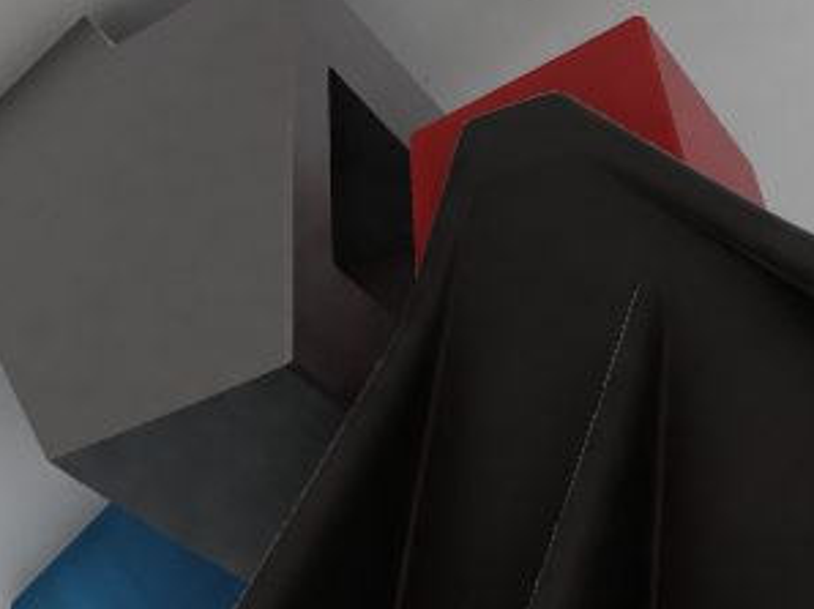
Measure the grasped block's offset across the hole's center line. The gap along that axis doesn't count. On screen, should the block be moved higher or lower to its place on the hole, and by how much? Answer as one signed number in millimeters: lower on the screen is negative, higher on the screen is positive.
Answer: +10 mm

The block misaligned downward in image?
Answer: Yes

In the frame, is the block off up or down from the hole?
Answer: down

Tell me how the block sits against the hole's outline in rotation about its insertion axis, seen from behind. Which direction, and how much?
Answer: Clockwise, 2.0 degrees

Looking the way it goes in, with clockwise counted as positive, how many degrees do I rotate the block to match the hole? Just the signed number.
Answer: -2.0
